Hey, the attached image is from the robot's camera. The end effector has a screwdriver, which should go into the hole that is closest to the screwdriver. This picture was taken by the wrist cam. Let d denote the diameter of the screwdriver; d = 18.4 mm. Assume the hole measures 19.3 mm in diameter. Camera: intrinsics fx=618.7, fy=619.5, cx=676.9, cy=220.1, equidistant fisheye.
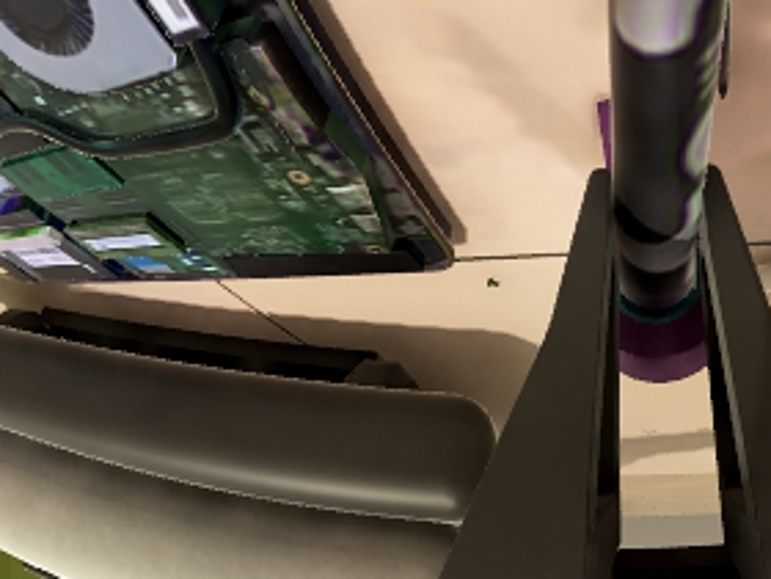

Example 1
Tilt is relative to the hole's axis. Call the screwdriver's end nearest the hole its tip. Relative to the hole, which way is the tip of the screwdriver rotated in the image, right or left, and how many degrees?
Left, 4 degrees
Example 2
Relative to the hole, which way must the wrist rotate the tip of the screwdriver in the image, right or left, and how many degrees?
Right, 4 degrees
